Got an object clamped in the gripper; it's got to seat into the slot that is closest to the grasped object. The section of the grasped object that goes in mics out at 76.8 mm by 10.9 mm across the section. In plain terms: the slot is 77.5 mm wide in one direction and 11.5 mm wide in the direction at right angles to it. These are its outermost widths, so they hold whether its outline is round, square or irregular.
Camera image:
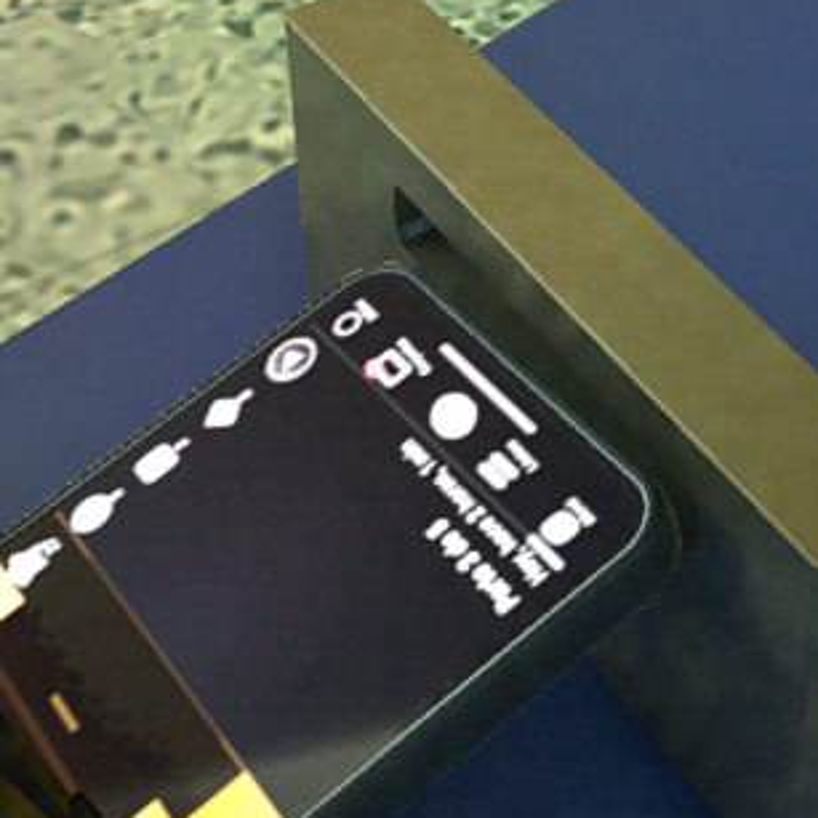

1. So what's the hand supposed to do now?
Swing the object's back end 13° up in the image and 12° closer to the camera, pivoting on its leading end. Twist it 8° clockwise, as seen from its back end. Move the object 3.5 mm up in the image and 3.9 mm farther from the camera. Then guide it straight in.
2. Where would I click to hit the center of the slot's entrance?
[534, 360]
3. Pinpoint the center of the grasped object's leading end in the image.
[542, 384]
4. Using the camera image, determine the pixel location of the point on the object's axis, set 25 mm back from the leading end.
[398, 498]
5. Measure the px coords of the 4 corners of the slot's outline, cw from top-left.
[392, 180], [700, 507], [696, 566], [396, 238]
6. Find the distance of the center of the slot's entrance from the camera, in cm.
30.6 cm
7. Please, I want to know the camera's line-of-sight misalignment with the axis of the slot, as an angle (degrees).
67
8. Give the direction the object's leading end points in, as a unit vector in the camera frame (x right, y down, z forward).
[0.76, -0.58, 0.29]
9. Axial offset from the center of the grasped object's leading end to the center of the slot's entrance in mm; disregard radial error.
2.0 mm
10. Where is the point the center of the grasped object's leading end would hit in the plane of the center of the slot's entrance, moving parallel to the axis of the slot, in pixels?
[554, 378]
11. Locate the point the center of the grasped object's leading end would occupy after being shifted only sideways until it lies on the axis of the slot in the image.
[522, 366]
